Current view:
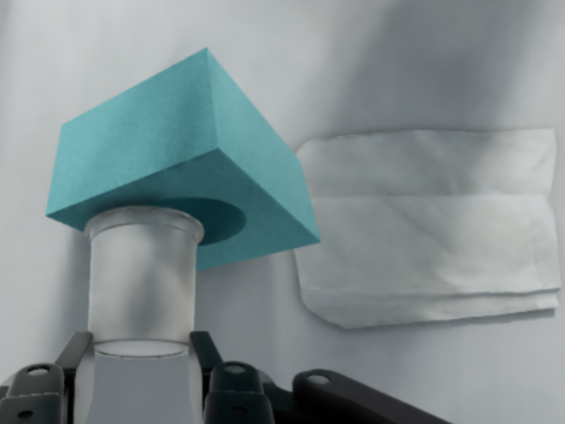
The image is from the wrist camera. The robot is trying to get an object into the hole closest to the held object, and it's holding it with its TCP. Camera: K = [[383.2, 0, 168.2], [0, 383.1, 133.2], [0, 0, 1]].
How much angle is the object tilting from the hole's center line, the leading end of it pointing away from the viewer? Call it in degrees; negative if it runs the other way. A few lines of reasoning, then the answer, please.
Leading end at (144, 233)
30 mm back along its center line: (142, 308)
If it were straight, that would be at (143, 309)
The difference has a component of 0.7 px toward the viewer
At about 0.62 px/mm, that's 0.7 / 0.62 = 1.1 mm
Its rear end leans asin(1.1 / 30) = 2° that way, so its leading end points away from the viewer
Final answer: 2
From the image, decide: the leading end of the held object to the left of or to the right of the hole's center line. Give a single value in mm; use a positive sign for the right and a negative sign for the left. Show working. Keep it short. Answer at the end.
Leading end at (144, 233), hole at (184, 225)
Gap along the axis ≈ 4.1 mm
Pushed straight in, it lands at (144, 224)
Its miss has a component of 39.7 px to the left
Scale that way ≈ 2.3 px/mm
Offset = 39.7 / 2.3 = 17.3 mm
Final answer: -17.3
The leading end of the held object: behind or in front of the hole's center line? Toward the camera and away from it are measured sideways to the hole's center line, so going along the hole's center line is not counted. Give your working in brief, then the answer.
Leading end at (144, 233), hole at (184, 225)
Gap along the axis ≈ 4.1 mm
Pushed straight in, it lands at (144, 224)
Its miss has a component of 2.0 px toward the viewer
Scale that way ≈ 0.93 px/mm
Offset = 2.0 / 0.93 = 2.2 mm
Final answer: in front
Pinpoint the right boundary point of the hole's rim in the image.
(245, 224)
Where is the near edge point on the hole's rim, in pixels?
(186, 197)
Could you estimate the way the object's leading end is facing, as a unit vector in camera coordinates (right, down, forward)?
[-0.01, -0.78, 0.62]
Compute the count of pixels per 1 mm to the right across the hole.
2.3
